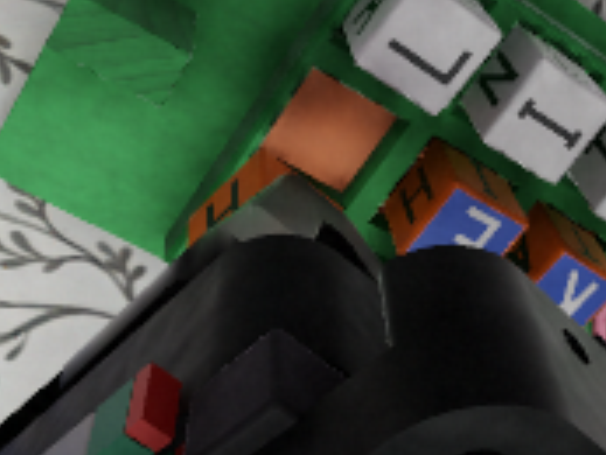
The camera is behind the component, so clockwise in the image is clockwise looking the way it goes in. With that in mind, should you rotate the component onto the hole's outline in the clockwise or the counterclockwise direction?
Rotate it in the counterclockwise direction.
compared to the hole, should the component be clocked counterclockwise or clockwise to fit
counterclockwise
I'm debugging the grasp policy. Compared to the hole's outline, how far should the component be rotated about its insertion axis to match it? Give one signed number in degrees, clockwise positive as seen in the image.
-10.1°
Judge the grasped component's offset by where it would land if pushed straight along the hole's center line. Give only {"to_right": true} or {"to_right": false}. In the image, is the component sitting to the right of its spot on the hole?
{"to_right": false}
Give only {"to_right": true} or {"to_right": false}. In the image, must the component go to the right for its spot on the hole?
{"to_right": true}
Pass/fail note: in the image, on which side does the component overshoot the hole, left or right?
Left
